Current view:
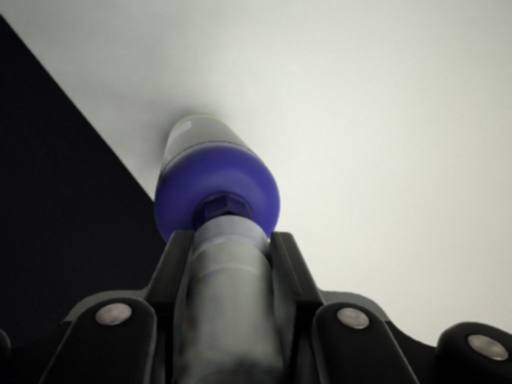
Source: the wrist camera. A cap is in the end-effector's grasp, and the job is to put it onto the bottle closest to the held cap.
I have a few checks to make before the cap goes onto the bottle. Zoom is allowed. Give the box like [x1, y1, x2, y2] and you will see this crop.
[80, 104, 360, 384]
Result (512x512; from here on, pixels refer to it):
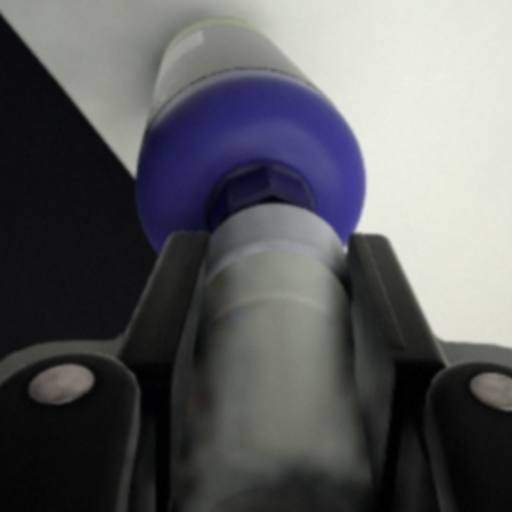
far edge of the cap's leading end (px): (291,330)
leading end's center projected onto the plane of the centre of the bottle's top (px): (271,257)
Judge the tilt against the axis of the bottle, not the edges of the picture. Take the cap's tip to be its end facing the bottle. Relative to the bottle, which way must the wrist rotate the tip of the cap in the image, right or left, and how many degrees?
Left, 7.3 degrees
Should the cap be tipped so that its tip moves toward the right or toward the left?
Its tip should move toward the left.
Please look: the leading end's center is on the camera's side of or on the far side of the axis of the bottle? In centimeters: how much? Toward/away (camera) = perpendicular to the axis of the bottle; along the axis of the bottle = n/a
far side, 0.37 cm
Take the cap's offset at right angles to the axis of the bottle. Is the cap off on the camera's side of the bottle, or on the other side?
the other side
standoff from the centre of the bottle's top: 0.45 cm
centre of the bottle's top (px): (268,238)
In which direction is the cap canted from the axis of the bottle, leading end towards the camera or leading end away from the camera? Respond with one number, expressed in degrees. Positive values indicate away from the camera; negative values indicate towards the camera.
2.9
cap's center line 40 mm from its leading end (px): (274,450)
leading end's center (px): (274,269)
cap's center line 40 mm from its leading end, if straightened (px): (324,451)
